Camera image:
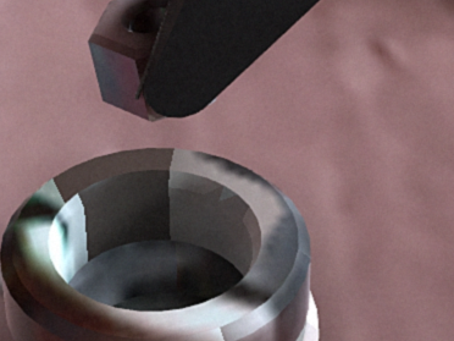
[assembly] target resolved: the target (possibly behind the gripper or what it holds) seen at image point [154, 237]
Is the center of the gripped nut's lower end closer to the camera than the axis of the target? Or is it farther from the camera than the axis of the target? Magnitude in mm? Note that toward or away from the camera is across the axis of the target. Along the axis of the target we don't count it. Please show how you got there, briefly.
Lower end at (168, 87), target at (154, 237)
Gap along the axis ≈ 17.8 mm
Pushed straight in, it lands at (171, 201)
Its miss has a component of 35.2 px farther from the camera
Scale that way ≈ 5.36 px/mm
Offset = 35.2 / 5.36 = 6.6 mm
Final answer: 6.6 mm farther

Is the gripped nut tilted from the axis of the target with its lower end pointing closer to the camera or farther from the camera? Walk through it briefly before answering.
If it were straight, the gripped nut would be seen about 53° from end-on
It's seen about 58° from end-on
Its top leans 58 - 53 = 5° farther from the camera, so its lower end points closer to the camera
Final answer: closer

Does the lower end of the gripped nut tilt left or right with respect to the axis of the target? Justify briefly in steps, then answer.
Lower end at (168, 87)
10 mm back along its center line: (152, 15)
If it were straight, that would be at (166, 17)
The difference has a component of 13.9 px left
At about 8.7 px/mm, that's 13.9 / 8.7 = 1.6 mm
Its top leans asin(1.6 / 10) = 9° that way, so its lower end points right
Final answer: right

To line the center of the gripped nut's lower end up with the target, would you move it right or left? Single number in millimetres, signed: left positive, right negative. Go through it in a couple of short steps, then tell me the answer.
Lower end at (168, 87), target at (154, 237)
Gap along the axis ≈ 17.8 mm
Pushed straight in, it lands at (171, 201)
Its miss has a component of 18.4 px right
Scale that way ≈ 8.13 px/mm
Offset = 18.4 / 8.13 = 2.3 mm
Final answer: +2.3

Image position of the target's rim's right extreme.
(258, 234)

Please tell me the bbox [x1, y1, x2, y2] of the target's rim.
[51, 171, 258, 310]

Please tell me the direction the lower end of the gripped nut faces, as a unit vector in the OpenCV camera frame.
[0.20, 0.81, 0.56]
